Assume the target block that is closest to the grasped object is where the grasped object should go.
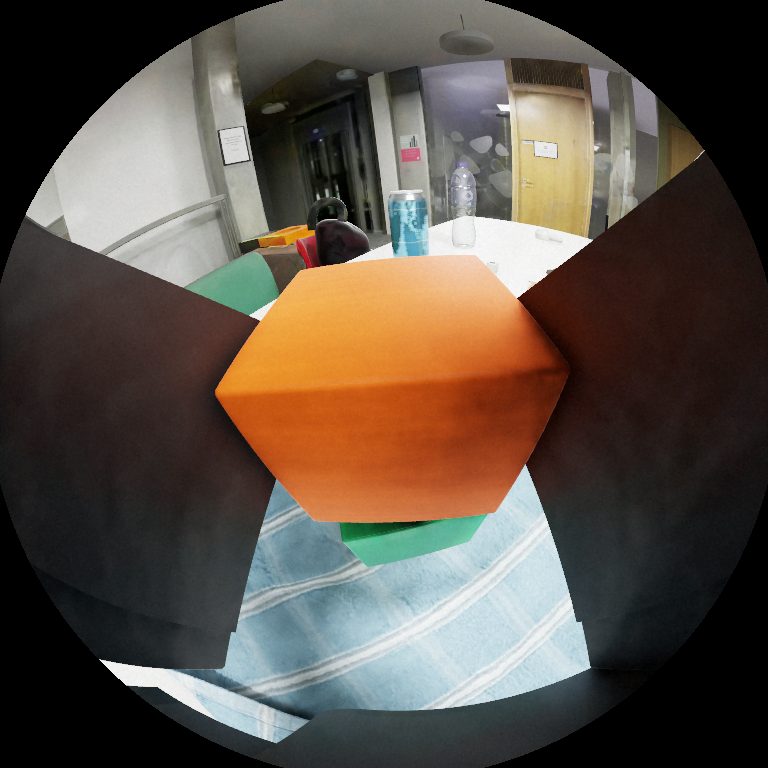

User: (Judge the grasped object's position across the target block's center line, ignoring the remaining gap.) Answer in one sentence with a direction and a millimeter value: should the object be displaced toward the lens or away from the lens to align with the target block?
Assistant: It should be displaced 2.1 mm away from the lens.

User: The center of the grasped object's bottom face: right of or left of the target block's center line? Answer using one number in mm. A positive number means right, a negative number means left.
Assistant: 0.1

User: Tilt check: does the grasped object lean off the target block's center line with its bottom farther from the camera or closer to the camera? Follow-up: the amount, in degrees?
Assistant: 0°

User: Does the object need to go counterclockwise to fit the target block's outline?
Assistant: Yes

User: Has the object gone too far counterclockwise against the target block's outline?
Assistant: No

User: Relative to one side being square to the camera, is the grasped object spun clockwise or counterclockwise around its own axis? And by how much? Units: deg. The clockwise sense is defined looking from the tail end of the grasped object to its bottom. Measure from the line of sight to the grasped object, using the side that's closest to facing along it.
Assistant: clockwise, 3°

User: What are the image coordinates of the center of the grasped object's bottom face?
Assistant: (401, 446)

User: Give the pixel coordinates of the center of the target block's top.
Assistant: (402, 459)

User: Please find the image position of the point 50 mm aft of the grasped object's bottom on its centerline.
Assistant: (386, 293)

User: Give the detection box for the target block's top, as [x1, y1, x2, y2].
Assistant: [327, 395, 497, 542]

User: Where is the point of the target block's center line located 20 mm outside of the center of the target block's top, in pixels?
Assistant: (399, 423)

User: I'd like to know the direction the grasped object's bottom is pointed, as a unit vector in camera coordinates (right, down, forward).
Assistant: [0.10, 0.73, 0.67]

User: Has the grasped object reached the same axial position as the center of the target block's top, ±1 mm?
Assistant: no

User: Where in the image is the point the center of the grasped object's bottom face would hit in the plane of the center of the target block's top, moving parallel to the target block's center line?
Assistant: (403, 464)
